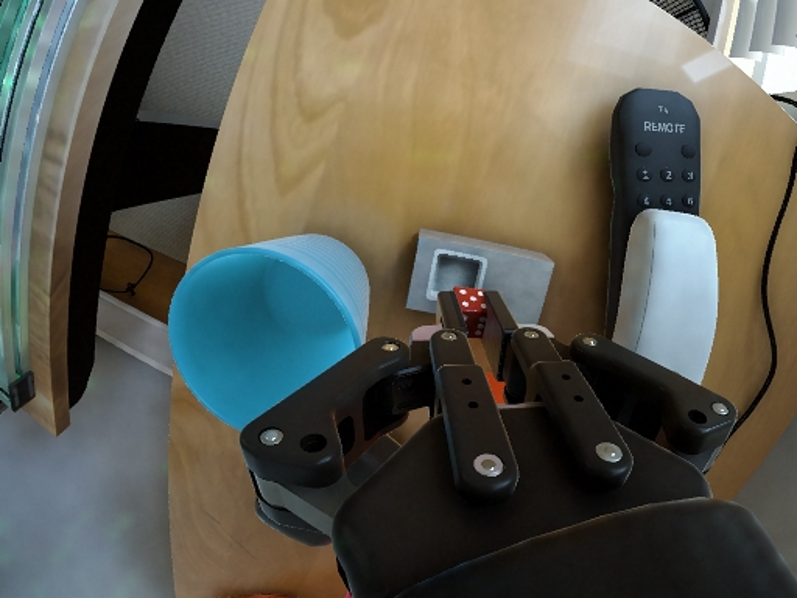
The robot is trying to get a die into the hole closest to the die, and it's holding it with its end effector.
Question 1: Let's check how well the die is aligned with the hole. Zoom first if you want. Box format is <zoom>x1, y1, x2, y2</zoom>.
<zoom>380, 230, 540, 390</zoom>
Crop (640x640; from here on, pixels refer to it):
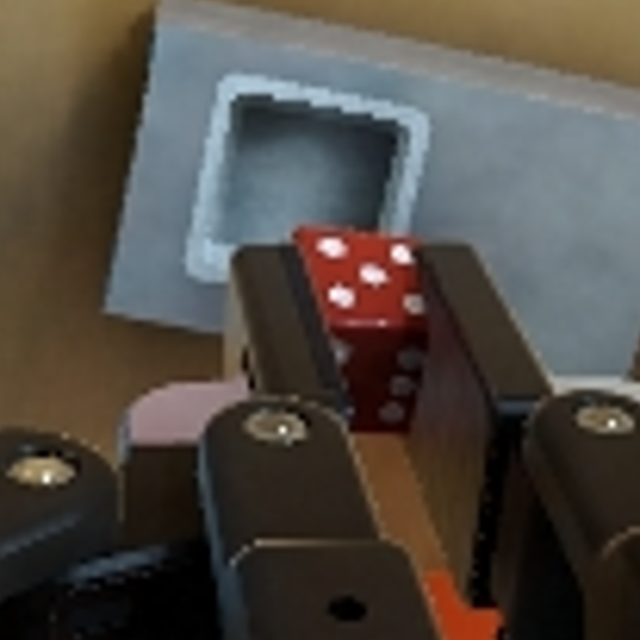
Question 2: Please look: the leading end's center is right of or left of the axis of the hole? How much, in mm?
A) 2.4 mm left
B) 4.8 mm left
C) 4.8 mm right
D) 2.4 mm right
D
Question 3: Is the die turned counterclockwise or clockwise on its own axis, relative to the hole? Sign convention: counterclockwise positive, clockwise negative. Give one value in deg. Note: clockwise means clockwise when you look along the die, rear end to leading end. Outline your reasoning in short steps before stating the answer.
Across its leading end, its midline runs from (277, 276) to (414, 290)
Matched to the hole, that would run from (278, 275) to (414, 292)
So it's rolled about 2° counterclockwise
Answer: 2
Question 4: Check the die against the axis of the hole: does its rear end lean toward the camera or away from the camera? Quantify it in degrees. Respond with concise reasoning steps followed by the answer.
Leading end at (346, 283)
10 mm back along its center line: (358, 346)
If it were straight, that would be at (354, 316)
The difference has a component of 33.5 px away from the camera
At about 9.19 px/mm, that's 33.5 / 9.19 = 3.6 mm
Its rear end leans asin(3.6 / 10) = 21° that way, so its leading end points toward the camera
Answer: 21° away
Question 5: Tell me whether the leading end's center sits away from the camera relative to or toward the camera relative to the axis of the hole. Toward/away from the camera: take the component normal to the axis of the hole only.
away
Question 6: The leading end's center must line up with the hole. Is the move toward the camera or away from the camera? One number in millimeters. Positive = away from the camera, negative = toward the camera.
-5.4
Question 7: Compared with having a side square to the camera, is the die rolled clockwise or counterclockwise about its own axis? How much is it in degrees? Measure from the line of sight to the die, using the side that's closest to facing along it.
22° clockwise
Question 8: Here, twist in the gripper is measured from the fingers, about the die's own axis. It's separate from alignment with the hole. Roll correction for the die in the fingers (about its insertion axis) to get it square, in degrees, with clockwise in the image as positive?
-7°
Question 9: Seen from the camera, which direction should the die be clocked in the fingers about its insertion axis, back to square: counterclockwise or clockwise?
counterclockwise
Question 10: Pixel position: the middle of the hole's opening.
(306, 195)
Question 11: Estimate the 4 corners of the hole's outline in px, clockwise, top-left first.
(234, 89), (414, 124), (374, 297), (200, 263)
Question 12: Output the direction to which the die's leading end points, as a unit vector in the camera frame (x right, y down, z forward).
[0.00, -0.64, 0.77]
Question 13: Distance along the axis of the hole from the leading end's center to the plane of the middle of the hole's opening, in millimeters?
Unclear at this size: roughly 7 to 27 mm. A closer look would help.
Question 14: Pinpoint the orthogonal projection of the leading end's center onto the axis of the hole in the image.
(315, 241)
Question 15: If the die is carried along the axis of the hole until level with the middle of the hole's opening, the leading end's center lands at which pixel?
(335, 234)
